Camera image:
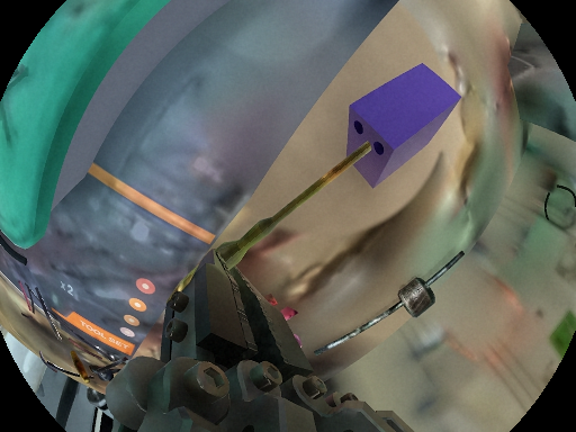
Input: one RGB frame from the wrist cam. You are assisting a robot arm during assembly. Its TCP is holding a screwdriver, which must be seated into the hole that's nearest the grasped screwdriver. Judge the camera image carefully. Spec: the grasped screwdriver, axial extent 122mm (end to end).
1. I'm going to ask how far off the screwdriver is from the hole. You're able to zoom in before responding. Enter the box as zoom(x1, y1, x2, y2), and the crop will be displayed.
zoom(290, 80, 410, 200)
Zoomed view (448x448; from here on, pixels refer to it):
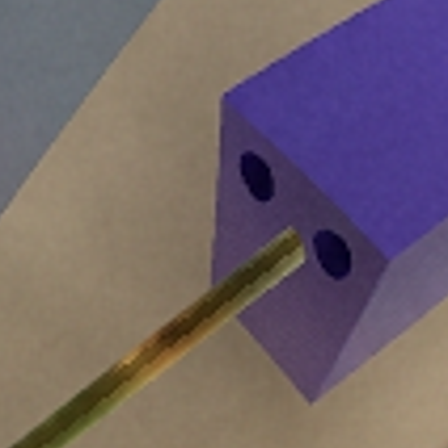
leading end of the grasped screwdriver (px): x=297, y=243
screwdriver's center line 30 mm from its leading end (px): x=65, y=422
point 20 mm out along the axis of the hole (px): x=185, y=362
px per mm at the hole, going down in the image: 9.7
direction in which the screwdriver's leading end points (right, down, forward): [0.77, -0.60, -0.20]
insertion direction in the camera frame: [0.80, -0.59, -0.08]
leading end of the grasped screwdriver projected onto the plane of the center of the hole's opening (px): x=320, y=227
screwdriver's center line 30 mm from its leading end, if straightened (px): x=60, y=416
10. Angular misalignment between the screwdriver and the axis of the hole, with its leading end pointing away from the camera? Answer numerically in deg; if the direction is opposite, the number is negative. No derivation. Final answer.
-6.7
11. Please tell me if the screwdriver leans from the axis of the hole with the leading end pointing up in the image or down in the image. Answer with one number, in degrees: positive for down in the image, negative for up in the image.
-1.4
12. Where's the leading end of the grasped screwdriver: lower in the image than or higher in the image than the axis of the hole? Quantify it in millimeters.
higher, 3 mm
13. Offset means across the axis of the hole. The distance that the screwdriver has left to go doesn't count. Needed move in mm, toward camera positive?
-2 mm
